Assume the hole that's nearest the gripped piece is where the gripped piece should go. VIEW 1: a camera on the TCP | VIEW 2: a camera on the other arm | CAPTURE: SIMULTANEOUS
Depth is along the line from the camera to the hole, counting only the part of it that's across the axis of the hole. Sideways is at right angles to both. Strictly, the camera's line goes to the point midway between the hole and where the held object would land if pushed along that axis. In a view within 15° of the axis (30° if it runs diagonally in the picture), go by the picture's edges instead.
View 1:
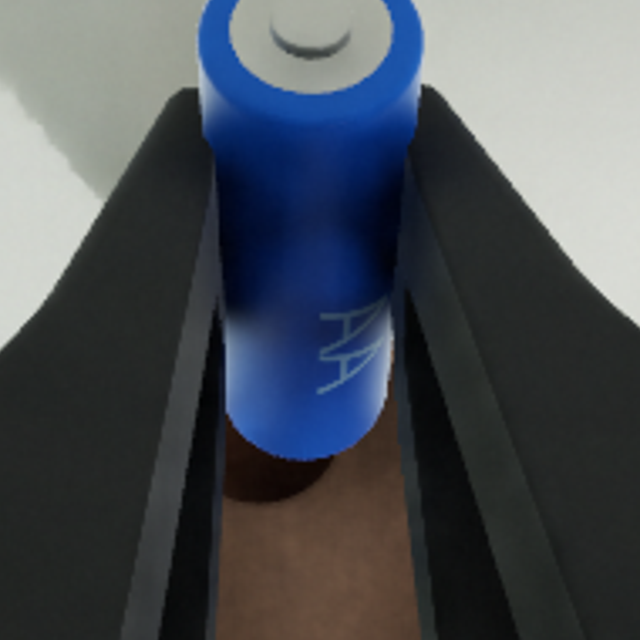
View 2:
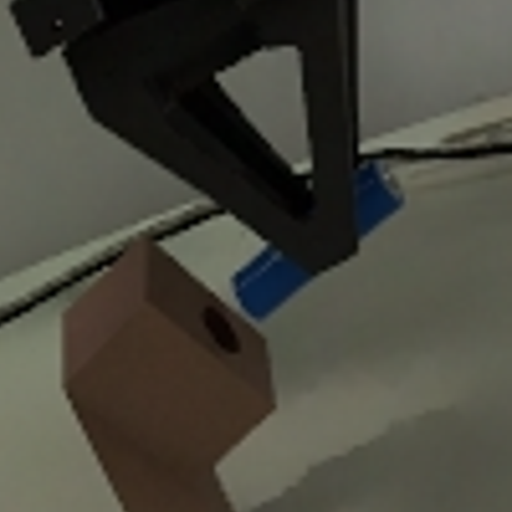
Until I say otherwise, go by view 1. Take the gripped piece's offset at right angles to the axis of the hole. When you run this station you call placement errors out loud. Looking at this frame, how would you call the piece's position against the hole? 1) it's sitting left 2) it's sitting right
2
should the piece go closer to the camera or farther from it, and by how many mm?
farther from the camera, 2 mm
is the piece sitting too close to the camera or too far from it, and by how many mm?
too close to the camera, 2 mm
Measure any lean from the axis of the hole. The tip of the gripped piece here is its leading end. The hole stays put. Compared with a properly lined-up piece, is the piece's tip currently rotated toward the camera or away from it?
The tip is rotated 2° toward the camera.
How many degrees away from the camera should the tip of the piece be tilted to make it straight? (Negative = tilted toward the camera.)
2°
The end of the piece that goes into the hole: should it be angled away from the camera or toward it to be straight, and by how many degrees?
Away from the camera, 2°
